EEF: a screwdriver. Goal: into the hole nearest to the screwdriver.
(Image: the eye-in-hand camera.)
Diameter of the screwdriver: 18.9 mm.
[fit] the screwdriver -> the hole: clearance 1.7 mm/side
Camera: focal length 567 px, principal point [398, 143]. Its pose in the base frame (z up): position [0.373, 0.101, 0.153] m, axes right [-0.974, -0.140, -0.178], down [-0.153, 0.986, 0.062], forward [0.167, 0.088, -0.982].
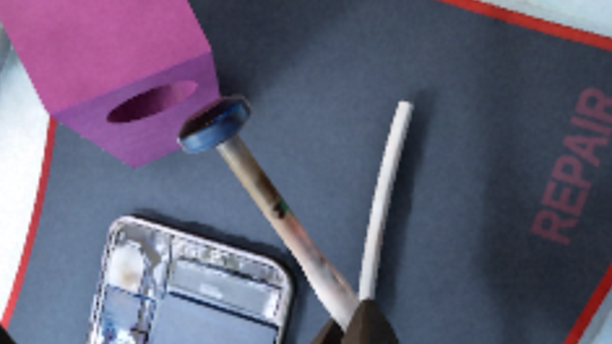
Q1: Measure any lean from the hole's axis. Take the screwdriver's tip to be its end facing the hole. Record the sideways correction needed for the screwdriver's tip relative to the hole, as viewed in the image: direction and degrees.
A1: Right, 8.8°

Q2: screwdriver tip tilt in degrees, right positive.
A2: -8.8

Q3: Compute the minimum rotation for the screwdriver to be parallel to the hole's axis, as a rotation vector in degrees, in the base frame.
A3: [17, 12, 1]

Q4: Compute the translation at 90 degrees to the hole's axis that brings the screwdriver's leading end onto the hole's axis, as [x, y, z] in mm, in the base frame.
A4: [8.6, 6.2, 1.5]

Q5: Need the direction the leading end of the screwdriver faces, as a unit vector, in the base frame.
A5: [0.53, -0.77, 0.36]

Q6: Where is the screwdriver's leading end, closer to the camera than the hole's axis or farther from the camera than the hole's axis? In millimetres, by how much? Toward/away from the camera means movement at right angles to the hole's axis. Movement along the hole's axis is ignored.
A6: Can't tell exactly from this view: probably between 6.0 mm closer and 5.0 mm farther. I'd look again from closer, or from another side.

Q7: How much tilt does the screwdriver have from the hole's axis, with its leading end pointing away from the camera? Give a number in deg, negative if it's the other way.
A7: -19.4

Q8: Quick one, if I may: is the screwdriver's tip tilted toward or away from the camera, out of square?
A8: Toward

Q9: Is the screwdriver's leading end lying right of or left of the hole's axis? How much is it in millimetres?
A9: right, 10.1 mm

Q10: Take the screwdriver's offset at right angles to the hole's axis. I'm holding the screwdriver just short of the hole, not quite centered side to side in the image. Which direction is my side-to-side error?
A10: Rightward.

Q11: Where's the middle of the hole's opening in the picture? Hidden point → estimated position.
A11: [153, 102]

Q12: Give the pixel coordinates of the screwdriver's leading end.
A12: [204, 109]

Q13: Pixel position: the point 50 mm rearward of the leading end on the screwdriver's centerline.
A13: [311, 262]

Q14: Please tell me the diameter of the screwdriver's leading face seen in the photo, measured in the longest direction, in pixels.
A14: 72 px

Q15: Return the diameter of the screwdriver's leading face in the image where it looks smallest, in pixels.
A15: 8 px

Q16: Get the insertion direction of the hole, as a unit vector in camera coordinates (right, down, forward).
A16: [-0.46, -0.89, 0.03]

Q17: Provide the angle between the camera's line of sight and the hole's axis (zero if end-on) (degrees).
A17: 74.7°

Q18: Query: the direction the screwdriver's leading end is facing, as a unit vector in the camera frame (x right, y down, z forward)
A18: [-0.47, -0.82, -0.33]

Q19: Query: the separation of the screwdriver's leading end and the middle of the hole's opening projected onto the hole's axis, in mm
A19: 7.4 mm

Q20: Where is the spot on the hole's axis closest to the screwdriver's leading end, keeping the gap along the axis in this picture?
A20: [166, 129]

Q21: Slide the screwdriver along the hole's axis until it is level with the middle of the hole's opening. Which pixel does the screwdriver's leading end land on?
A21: [191, 82]

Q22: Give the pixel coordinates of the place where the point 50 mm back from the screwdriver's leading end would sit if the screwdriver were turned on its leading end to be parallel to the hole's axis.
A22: [297, 293]
